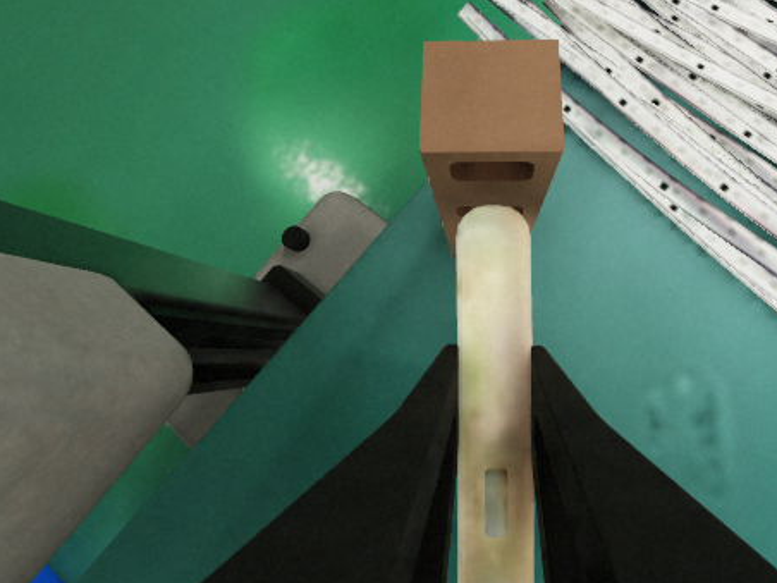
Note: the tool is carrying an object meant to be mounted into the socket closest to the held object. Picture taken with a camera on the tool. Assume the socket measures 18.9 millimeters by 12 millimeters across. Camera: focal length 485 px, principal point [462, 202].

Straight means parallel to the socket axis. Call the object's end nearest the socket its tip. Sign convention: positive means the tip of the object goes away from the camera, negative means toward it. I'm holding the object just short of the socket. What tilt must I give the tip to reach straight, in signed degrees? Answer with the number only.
15
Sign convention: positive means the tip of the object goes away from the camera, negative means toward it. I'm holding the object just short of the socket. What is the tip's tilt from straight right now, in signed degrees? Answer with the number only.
-15
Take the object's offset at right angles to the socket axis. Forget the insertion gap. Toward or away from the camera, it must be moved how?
Toward the camera
